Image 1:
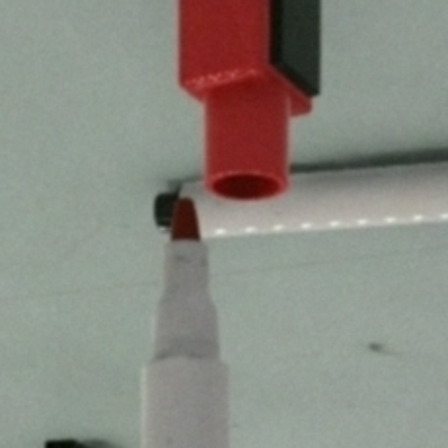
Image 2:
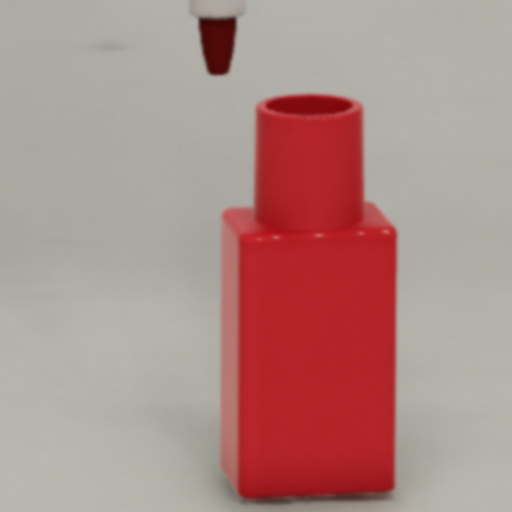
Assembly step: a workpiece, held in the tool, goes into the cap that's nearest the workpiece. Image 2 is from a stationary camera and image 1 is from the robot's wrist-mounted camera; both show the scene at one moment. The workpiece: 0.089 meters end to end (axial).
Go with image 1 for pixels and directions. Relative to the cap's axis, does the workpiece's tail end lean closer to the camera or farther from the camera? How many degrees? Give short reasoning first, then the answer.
If it were straight, the workpiece would be seen about 70° from end-on
It's seen about 69° from end-on
Its tail end leans 70 - 69 = 1° closer to the camera, so its leading end points farther from the camera
Answer: closer, 1 deg
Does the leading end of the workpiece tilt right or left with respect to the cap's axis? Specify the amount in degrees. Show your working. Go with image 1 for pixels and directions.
Leading end at [185, 199]
20 mm back along its center line: [186, 385]
If it were straight, that would be at [184, 386]
The difference has a component of 2.2 px right
At about 9.72 px/mm, that's 2.2 / 9.72 = 0.2 mm
Its tail end leans asin(0.2 / 20) = 1° that way, so its leading end points left
Answer: left, 1 deg
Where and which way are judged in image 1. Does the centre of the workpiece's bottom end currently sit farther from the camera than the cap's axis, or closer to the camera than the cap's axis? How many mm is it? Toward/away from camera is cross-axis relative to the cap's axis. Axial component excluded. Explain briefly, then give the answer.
Image 1: leading end at [185, 199], cap at [246, 186]
Image 2: leading end at [218, 74], cap at [309, 105]
Let g be the gap along the axis, d the offset away from image 1's camera, and s the offset to the right in image 1
s ≈ -6.5 mm
In image 1 it looks 1.3 mm out along the axis: 0.94 g + 0.35 d + 0.01 s = 1.3
In image 2 it looks -7.7 mm across the axis (right is positive): 0.95 d + 0.31 s = -7.7
Solving: g = 3.7 mm, d = -6.0 mm
Answer: closer, 6.0 mm
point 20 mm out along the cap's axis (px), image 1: [246, 365]
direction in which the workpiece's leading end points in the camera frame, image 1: [-0.01, -0.99, 0.14]
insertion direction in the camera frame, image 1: [0.00, -0.99, 0.12]
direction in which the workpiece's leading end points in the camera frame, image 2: [0.03, 0.96, 0.28]
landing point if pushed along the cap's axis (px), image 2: [218, 117]
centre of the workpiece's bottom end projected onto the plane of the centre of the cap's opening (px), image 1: [185, 165]
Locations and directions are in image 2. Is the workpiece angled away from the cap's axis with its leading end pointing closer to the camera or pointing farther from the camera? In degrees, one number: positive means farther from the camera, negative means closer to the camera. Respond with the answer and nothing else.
-1
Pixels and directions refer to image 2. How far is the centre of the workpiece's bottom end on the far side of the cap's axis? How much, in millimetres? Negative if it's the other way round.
-4.3
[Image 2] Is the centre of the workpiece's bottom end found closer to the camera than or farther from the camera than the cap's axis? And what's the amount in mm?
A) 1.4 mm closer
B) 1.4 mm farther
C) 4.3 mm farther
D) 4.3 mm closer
D
